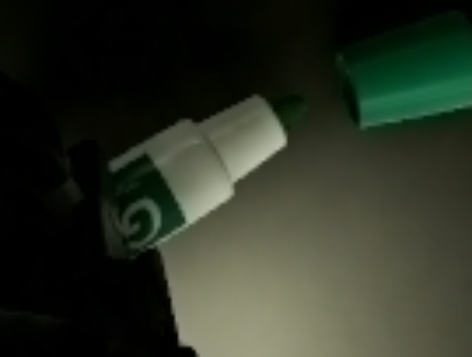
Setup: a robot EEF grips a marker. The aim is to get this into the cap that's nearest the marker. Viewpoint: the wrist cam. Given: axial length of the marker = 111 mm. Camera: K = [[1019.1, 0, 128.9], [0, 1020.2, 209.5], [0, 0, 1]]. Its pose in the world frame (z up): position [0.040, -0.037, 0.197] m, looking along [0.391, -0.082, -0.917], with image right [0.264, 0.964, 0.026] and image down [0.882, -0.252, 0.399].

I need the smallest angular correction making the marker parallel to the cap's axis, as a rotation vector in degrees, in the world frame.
[14, 0, -12]
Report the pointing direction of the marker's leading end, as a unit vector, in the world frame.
[-0.21, 0.95, -0.25]
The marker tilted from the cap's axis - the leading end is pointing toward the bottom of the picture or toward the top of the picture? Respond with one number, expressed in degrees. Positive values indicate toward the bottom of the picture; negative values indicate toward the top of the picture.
-16
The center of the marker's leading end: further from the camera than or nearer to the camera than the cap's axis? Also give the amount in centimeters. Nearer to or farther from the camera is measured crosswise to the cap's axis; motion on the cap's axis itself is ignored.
Hard to tell from this view: probably between 1.2 cm nearer and 0.6 cm further. A closer look or another angle would help.
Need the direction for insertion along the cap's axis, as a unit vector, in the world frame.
[0.00, 1.00, 0.00]
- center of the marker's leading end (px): [302, 100]
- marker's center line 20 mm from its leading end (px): [213, 154]
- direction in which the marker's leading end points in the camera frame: [0.85, -0.52, 0.07]
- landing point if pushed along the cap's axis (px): [349, 87]
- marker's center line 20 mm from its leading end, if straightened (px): [200, 127]
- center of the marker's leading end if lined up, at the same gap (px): [301, 101]
